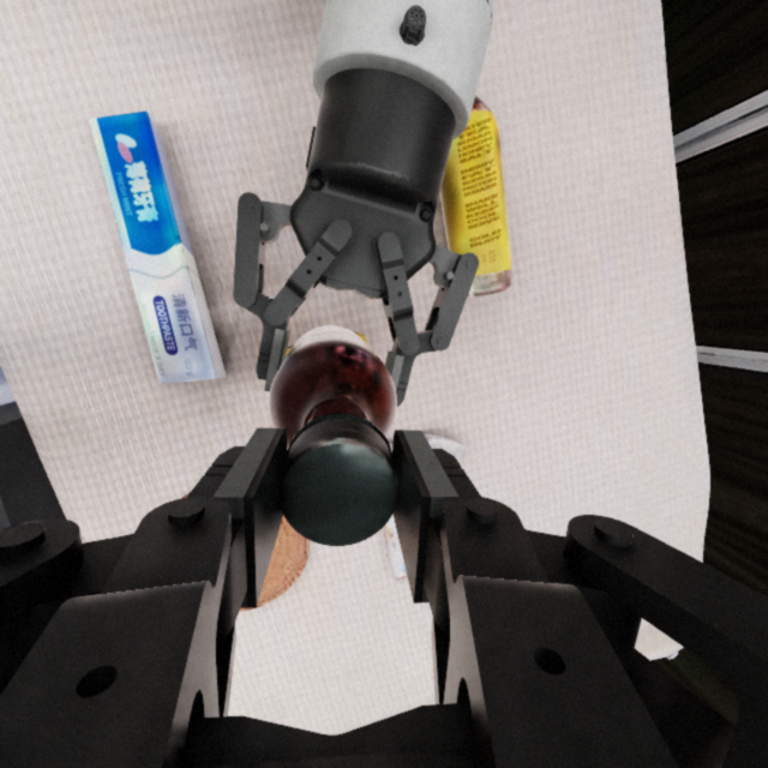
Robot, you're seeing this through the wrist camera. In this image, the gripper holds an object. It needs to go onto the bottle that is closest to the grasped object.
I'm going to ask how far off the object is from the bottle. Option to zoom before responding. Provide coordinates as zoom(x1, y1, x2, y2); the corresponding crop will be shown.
zoom(250, 330, 460, 540)
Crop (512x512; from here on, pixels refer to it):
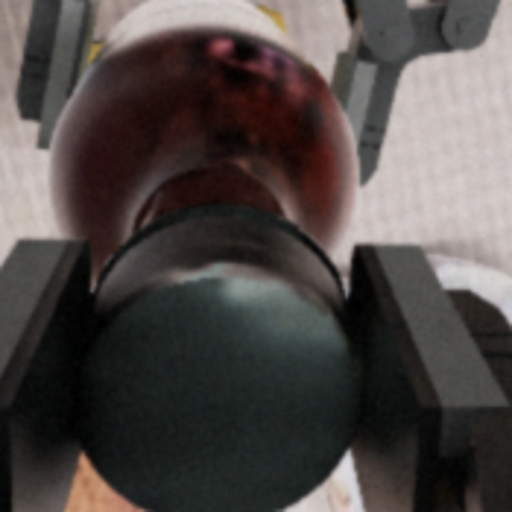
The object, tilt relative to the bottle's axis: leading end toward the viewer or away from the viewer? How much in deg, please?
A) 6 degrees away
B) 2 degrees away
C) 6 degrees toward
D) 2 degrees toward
C
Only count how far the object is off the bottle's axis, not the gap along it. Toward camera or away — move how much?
3.5 mm away from the camera.
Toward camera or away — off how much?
3.5 mm toward the camera.
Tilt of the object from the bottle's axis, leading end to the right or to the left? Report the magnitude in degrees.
right, 2 degrees
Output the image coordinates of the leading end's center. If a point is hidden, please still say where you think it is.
(220, 324)
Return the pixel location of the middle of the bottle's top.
(213, 269)
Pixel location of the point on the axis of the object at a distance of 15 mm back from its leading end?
(219, 394)
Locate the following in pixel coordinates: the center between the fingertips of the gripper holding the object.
(220, 353)
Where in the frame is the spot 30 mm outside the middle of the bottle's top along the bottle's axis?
(218, 351)
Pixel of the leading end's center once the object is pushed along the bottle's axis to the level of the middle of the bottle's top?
(215, 246)
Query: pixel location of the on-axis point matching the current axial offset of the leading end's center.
(218, 353)
